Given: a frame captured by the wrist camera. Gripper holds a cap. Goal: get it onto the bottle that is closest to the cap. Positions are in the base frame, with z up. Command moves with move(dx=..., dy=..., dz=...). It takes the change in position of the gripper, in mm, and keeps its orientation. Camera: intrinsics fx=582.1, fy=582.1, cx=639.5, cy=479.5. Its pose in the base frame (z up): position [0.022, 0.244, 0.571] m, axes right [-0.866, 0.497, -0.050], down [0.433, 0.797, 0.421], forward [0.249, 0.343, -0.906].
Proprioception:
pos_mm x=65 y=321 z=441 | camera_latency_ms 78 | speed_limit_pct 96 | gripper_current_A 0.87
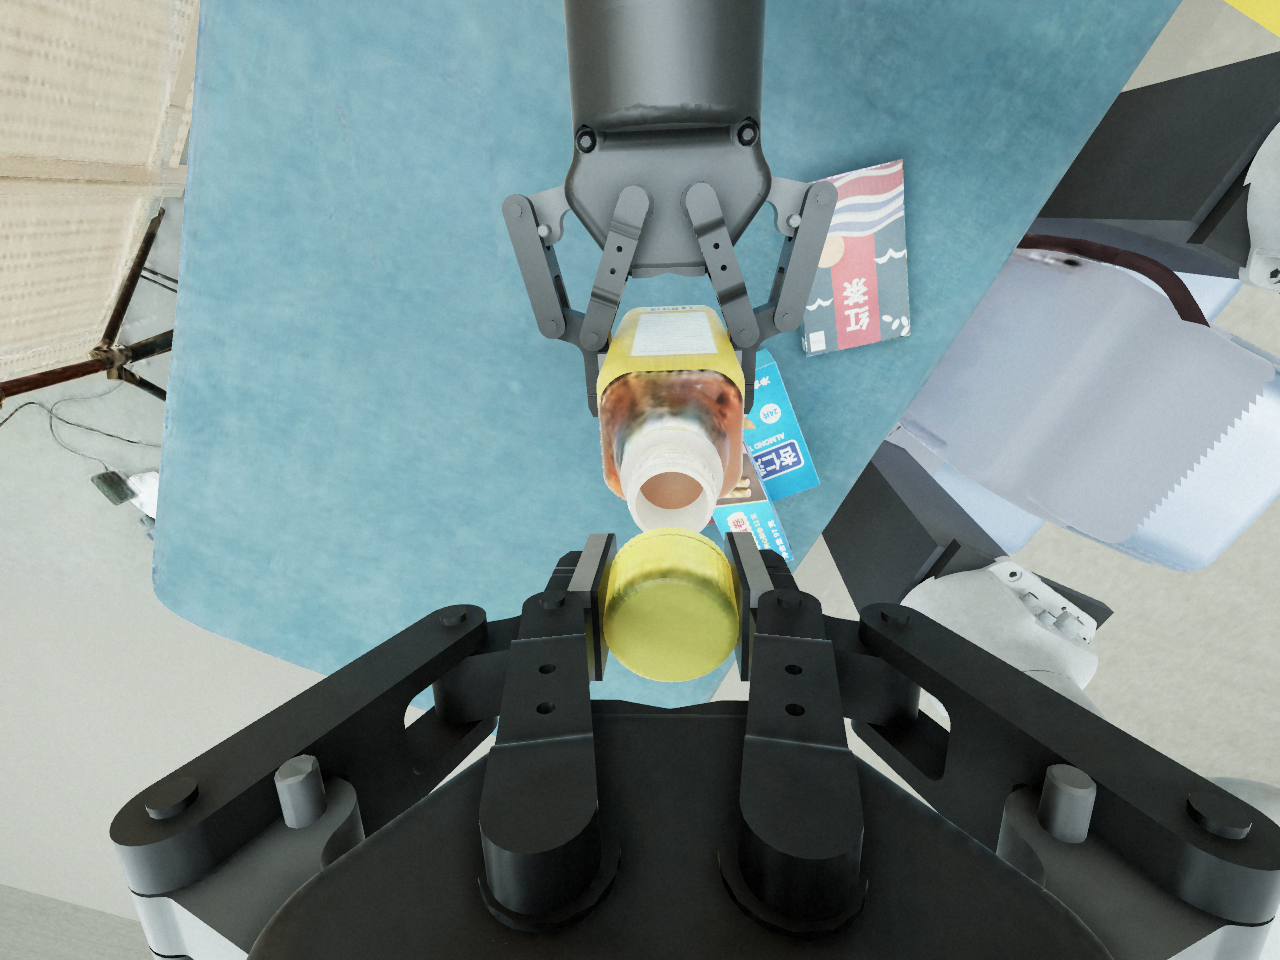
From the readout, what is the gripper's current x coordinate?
65 mm
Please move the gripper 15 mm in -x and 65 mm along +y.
move(dx=-15, dy=65, dz=0)
